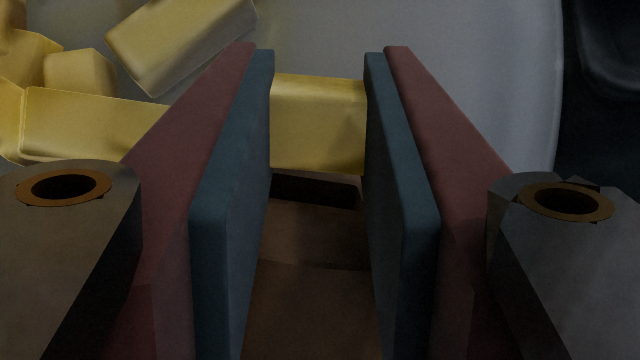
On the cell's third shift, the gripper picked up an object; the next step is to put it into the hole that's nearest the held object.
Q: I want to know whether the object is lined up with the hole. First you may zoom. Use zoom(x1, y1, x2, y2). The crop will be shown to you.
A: zoom(140, 70, 410, 340)
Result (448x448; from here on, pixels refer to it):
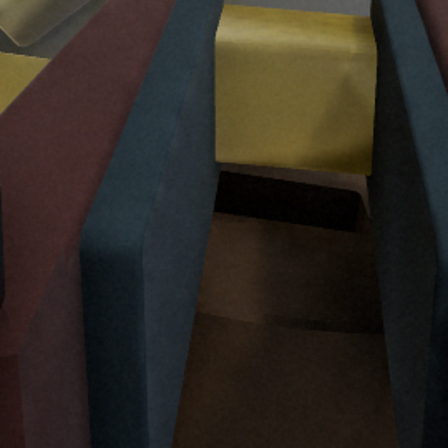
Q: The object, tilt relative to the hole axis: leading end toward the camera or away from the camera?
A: away
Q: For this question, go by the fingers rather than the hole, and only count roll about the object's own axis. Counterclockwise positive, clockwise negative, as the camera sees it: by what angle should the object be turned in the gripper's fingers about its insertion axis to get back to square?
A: 3.8°
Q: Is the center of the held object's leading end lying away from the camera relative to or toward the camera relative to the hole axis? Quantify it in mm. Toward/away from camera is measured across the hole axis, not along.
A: toward, 8 mm
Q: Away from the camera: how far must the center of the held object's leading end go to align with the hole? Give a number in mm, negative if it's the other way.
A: 8
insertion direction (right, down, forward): [-0.17, 0.94, 0.28]
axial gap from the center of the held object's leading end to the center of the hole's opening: 8 mm
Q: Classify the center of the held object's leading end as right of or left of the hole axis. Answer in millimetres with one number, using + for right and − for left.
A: 0
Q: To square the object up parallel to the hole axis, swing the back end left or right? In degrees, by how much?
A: right, 5.7°
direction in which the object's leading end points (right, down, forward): [-0.07, 0.92, 0.39]
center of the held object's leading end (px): (281, 145)
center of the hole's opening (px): (268, 197)
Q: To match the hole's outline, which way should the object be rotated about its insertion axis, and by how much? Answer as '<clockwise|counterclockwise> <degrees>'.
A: counterclockwise 6.3
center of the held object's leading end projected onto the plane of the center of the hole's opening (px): (268, 221)
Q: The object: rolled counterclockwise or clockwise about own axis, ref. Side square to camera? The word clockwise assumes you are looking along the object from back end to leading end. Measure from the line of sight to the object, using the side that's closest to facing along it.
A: clockwise
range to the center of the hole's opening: 11.9 cm
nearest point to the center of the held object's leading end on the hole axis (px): (280, 125)
